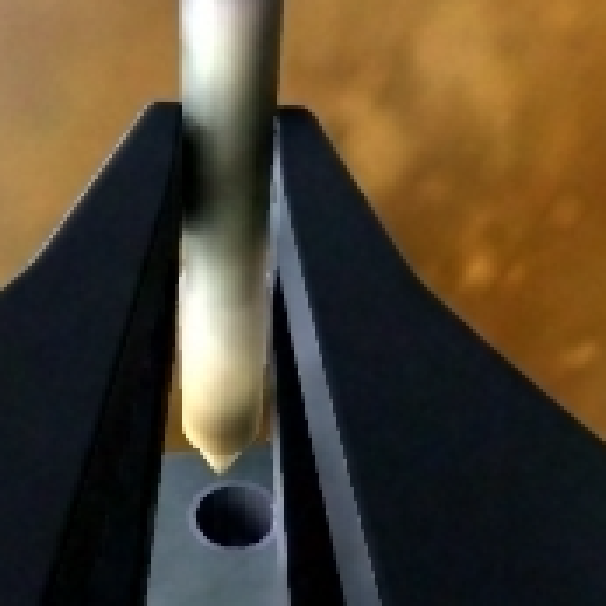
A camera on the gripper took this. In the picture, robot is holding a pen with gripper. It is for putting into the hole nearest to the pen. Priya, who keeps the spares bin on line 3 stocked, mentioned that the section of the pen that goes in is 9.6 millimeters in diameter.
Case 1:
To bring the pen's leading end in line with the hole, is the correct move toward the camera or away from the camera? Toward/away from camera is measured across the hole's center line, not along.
toward
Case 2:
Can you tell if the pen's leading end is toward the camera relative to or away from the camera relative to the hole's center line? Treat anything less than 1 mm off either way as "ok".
away
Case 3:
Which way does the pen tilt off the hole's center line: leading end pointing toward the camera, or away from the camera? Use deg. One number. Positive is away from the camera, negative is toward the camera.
0.1
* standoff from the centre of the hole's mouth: 2.5 mm
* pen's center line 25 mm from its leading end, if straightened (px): [219, 378]
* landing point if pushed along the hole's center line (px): [220, 479]
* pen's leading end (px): [220, 471]
